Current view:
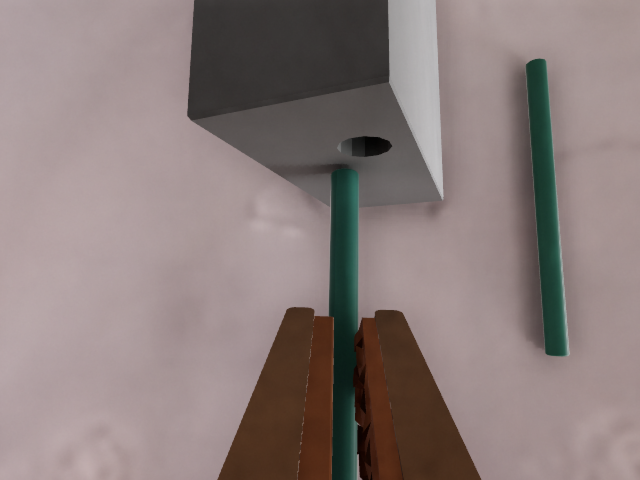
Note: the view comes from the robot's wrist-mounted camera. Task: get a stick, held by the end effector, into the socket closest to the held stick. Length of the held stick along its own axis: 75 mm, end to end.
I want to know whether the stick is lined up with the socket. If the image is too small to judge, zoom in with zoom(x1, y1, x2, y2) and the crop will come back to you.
zoom(250, 80, 470, 300)
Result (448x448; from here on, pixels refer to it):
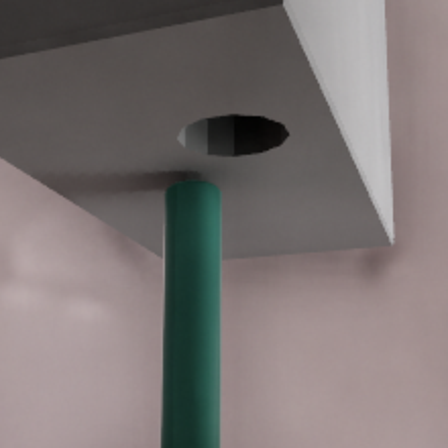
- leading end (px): (193, 189)
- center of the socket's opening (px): (232, 136)
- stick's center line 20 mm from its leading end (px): (190, 415)
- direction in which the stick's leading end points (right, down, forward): [0.02, -0.98, 0.22]
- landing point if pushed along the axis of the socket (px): (193, 177)
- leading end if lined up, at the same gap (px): (233, 149)
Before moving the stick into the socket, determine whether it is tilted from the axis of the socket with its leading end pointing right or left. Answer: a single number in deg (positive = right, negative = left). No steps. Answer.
1
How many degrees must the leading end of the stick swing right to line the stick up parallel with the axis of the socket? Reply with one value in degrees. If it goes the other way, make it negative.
-1
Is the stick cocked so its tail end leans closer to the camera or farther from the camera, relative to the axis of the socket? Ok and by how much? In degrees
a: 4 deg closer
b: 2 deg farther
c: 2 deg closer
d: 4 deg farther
a
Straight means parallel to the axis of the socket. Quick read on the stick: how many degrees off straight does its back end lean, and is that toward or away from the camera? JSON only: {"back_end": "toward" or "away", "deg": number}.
{"back_end": "toward", "deg": 4}
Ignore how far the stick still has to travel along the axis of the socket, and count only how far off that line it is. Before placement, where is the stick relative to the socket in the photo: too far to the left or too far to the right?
It's too far to the left.
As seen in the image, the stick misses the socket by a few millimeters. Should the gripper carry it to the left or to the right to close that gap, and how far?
To the right, 3.3 mm
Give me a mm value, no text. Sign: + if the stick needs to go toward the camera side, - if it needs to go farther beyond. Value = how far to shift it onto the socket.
9.4
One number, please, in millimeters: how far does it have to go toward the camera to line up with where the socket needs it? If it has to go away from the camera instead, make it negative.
+9.4 mm
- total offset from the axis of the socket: 10.0 mm
